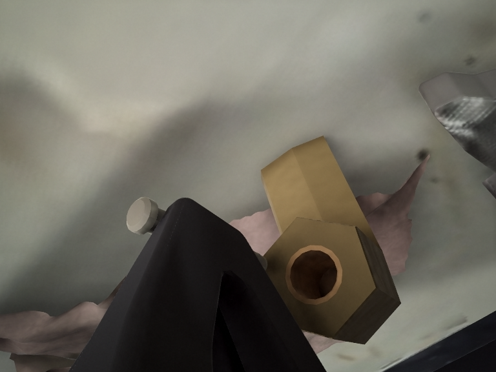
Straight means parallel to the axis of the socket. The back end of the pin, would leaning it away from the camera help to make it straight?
No
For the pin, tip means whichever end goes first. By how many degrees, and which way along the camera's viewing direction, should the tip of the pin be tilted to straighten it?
17.1° away from the camera
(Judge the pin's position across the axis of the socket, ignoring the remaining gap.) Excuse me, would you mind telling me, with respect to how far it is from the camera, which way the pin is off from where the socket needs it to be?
Too far from the camera
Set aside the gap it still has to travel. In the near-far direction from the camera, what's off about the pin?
It's too far from the camera.
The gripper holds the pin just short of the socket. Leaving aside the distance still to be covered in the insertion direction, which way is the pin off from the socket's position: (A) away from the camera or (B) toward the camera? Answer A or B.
A
